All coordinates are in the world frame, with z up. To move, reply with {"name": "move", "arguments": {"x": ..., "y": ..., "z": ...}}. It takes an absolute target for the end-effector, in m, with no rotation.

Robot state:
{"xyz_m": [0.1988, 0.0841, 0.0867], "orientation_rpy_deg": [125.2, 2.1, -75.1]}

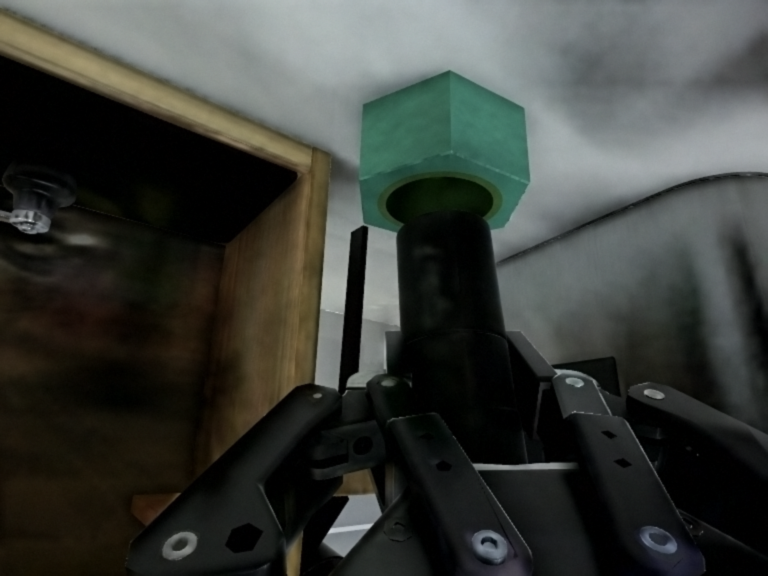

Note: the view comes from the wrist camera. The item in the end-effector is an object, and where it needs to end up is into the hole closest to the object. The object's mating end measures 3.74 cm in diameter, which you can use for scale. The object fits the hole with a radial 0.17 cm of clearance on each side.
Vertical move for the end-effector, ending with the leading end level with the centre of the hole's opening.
{"name": "move", "arguments": {"x": 0.1988, "y": 0.0841, "z": 0.0790}}

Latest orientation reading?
[125.2, 2.1, -75.1]

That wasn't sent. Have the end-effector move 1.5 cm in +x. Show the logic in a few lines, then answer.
Now at [0.1988, 0.0841, 0.0867]
Move by [0.0150, 0.0000, 0.0000]
x: 0.1988 + 0.0150 = 0.2138
y: 0.0841 + 0.0000 = 0.0841
z: 0.0867 + 0.0000 = 0.0867
=> {"name": "move", "arguments": {"x": 0.2138, "y": 0.0841, "z": 0.0867}}
